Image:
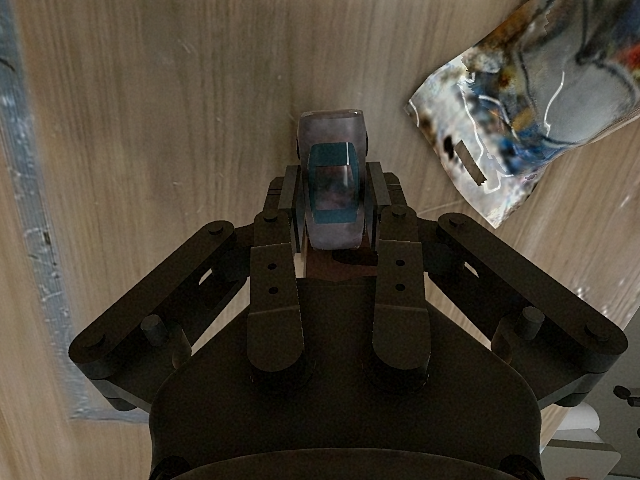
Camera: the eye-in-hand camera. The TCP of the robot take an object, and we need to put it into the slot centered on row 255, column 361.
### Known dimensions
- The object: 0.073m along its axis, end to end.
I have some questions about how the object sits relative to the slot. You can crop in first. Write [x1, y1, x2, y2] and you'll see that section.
[210, 60, 460, 310]
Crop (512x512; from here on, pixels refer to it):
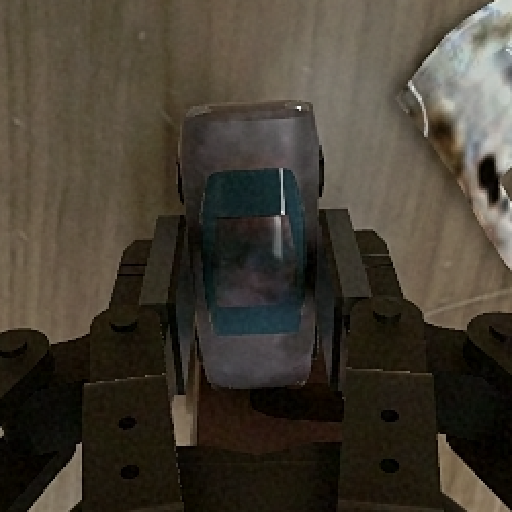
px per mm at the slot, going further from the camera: 2.7
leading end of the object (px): (258, 385)
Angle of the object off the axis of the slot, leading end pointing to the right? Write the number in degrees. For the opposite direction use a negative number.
9
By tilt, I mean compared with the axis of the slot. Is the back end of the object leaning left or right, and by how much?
Left, 9°
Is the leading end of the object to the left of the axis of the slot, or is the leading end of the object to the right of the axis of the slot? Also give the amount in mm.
13.6 mm left
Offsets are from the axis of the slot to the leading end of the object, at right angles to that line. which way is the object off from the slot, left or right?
left
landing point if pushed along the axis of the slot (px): (257, 390)
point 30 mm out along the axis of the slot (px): (332, 307)
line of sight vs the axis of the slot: 47°
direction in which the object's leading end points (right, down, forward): [0.06, 0.76, 0.64]
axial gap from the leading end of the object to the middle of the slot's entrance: 1.7 mm
